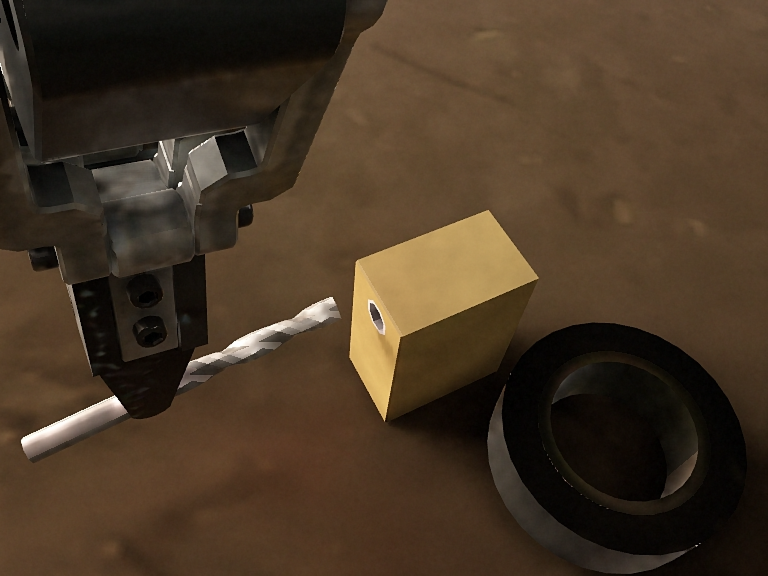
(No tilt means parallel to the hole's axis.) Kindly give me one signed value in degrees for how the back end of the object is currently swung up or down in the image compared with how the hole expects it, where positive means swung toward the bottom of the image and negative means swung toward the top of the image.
+2.8°

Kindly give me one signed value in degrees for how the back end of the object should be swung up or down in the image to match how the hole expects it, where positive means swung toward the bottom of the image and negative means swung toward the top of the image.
-2.8°

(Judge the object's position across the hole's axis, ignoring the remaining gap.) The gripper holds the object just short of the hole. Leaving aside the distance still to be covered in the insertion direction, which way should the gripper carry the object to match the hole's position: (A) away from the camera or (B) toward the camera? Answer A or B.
B

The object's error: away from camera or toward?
Away from the camera.

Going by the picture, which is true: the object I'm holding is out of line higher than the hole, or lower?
higher

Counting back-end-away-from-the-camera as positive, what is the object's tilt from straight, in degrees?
4.7 degrees

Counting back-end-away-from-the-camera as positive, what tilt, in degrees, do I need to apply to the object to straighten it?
-4.7 degrees

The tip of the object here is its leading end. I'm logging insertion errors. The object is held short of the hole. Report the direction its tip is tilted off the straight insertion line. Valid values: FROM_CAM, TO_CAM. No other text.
TO_CAM
